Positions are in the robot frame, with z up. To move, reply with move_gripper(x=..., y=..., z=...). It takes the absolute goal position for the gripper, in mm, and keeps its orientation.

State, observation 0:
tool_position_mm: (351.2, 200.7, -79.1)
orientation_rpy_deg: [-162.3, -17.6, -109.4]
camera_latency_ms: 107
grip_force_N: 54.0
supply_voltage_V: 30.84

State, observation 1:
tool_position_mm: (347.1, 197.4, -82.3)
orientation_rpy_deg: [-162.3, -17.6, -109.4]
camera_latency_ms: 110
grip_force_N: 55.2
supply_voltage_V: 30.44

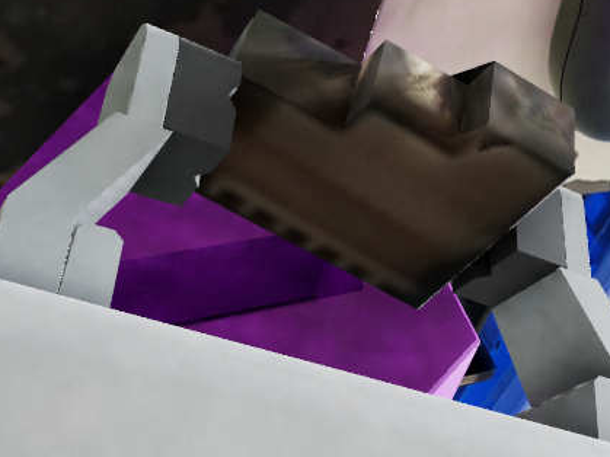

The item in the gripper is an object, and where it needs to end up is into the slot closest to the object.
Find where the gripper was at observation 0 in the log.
(351.2, 200.7, -79.1)
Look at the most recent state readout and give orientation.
[-162.3, -17.6, -109.4]
